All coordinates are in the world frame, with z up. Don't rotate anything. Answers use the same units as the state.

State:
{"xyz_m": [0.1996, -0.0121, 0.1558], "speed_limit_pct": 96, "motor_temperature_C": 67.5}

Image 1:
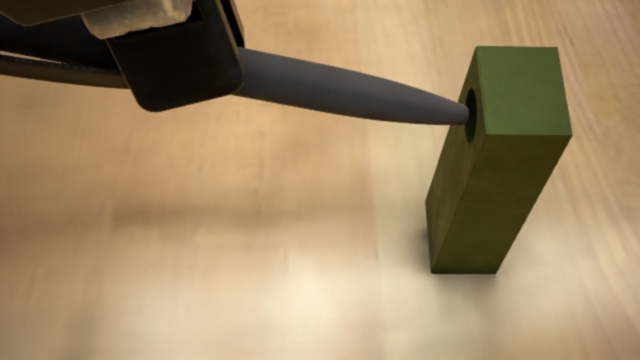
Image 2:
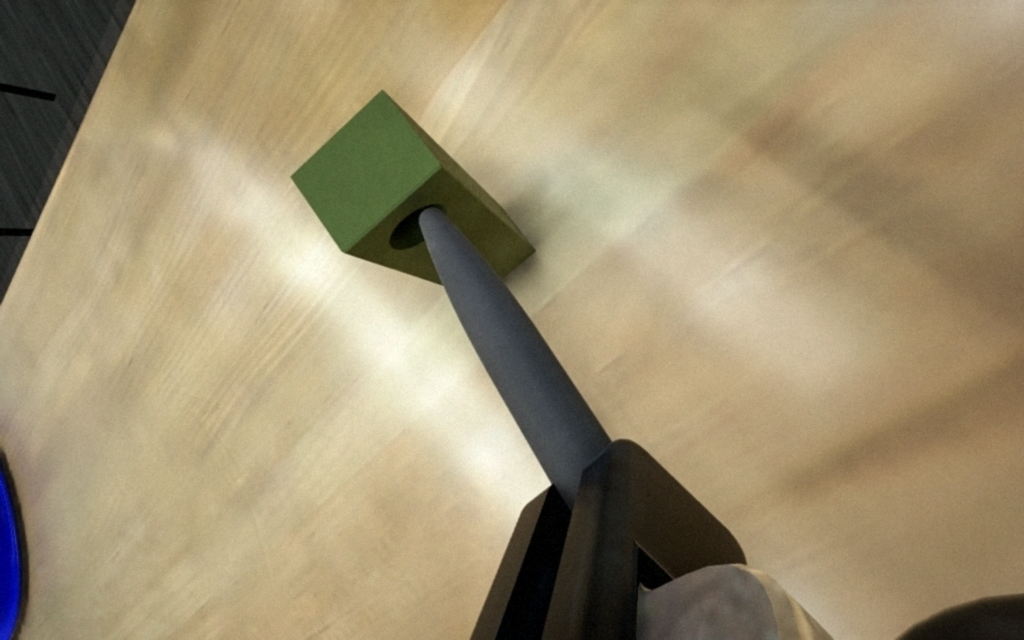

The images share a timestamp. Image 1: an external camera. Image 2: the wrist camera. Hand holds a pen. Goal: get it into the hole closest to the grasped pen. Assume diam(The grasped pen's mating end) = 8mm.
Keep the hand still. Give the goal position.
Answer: [0.1996, -0.0121, 0.1558]
